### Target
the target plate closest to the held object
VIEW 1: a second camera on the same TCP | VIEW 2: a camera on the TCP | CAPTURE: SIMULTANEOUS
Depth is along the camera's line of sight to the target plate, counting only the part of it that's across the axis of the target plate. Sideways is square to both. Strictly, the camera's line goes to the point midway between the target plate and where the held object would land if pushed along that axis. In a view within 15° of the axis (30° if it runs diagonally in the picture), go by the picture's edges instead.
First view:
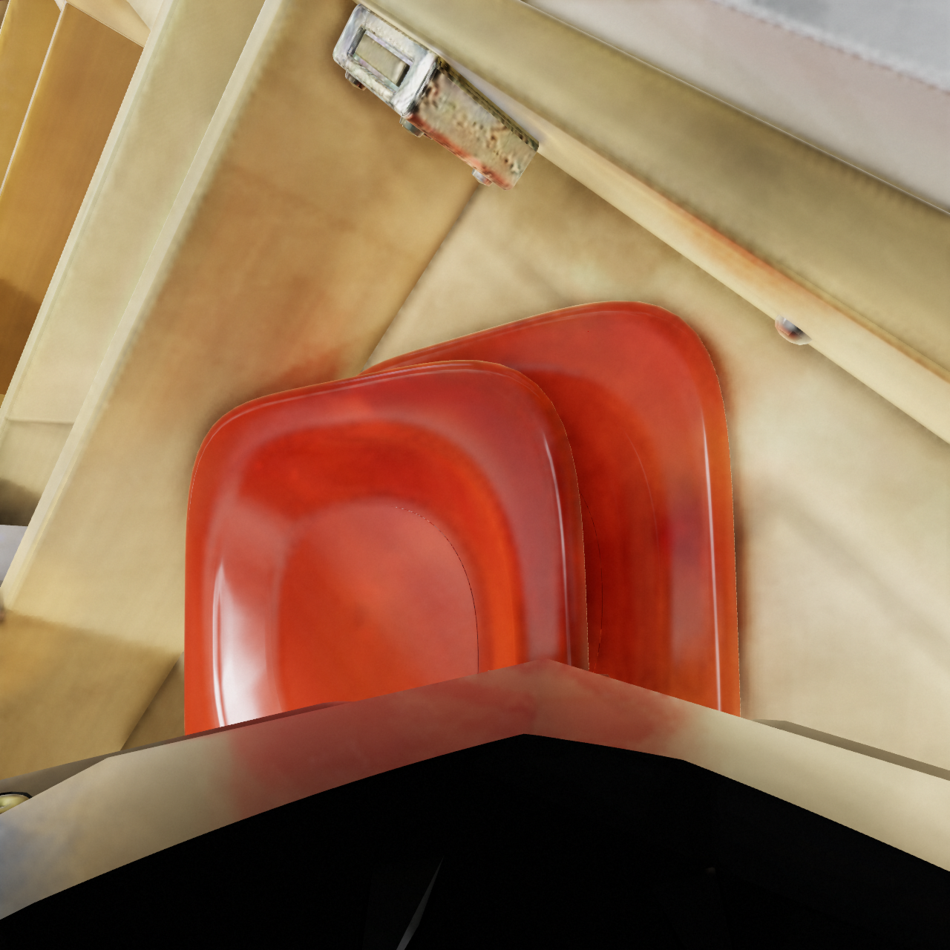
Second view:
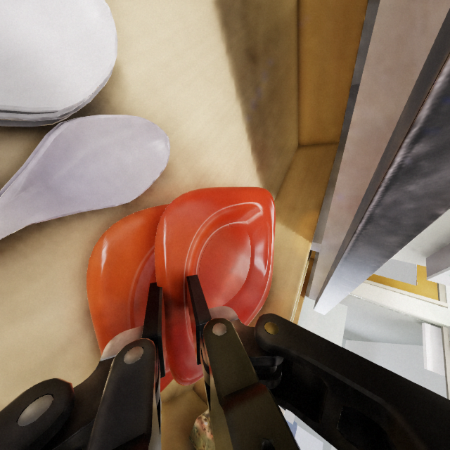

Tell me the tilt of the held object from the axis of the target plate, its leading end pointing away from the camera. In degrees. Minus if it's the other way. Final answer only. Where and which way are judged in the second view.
8

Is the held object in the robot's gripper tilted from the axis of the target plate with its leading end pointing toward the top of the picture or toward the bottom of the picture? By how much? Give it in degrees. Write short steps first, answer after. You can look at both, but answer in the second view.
Leading end at (229, 265)
10 mm back along its center line: (237, 268)
If it were straight, that would be at (237, 268)
The difference has a component of 0.0 px toward the top of the picture
At about 1.07 px/mm, that's 0.0 / 1.07 = 0.0 mm
Its tail end leans asin(0.0 / 10) = 0° that way
=> 0°

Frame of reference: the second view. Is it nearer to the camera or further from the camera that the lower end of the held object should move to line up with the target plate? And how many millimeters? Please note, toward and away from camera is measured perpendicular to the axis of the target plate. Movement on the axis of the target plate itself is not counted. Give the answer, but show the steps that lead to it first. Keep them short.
The second view: leading end at (229, 265), target plate at (205, 284)
The first view: leading end at (371, 637), target plate at (455, 590)
Let g be the gap along the axis, d the offset away from the second view's camera, and s the offset downward in the second view
s ≈ -25.3 mm
In the second view it looks 12.7 mm out along the axis: 0.85 g + 0.53 d + 0.05 s = 12.7
In the first view it looks 13.6 mm across the axis (down is positive): -0.68 d - 0.73 s = 13.6
Solving: g = 12.0 mm, d = 7.2 mm
=> 7.2 mm nearer
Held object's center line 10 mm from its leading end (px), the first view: (347, 642)
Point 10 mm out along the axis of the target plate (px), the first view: (431, 590)
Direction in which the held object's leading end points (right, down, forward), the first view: [0.57, 0.05, 0.82]
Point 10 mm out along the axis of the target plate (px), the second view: (213, 288)
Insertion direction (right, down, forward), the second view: [-0.82, -0.20, 0.54]
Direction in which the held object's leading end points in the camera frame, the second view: [-0.76, -0.13, 0.64]
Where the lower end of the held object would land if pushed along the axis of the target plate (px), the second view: (219, 261)
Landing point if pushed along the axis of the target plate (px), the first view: (401, 635)
